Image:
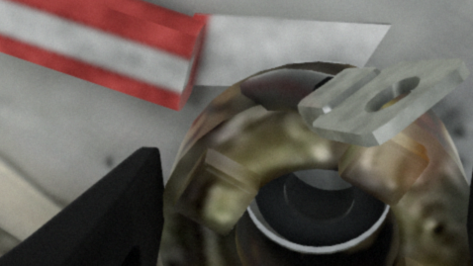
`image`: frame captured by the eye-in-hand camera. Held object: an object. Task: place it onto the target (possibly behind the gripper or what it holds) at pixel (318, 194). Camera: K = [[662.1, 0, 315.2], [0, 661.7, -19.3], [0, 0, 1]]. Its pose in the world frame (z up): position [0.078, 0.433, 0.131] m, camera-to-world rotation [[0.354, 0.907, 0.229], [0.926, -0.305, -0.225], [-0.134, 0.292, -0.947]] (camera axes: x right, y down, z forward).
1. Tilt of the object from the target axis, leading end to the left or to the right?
left
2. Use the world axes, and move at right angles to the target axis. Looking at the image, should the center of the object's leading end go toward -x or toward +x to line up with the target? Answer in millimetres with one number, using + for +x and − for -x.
+3.8
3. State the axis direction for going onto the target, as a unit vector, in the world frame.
[0.00, 0.00, -1.00]
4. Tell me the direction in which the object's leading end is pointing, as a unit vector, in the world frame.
[-0.06, -0.11, -0.99]
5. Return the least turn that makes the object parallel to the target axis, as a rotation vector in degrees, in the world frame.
[6, -3, 0]
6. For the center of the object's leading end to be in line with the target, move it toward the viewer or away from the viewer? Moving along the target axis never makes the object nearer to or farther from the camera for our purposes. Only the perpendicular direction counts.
away
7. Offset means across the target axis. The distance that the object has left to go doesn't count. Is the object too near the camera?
Yes
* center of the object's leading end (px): (317, 186)
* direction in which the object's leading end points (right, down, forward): [0.01, -0.31, 0.95]
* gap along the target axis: 3.3 mm
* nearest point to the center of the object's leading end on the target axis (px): (316, 204)
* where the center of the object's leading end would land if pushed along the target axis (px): (320, 176)
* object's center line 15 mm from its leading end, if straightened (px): (306, 238)
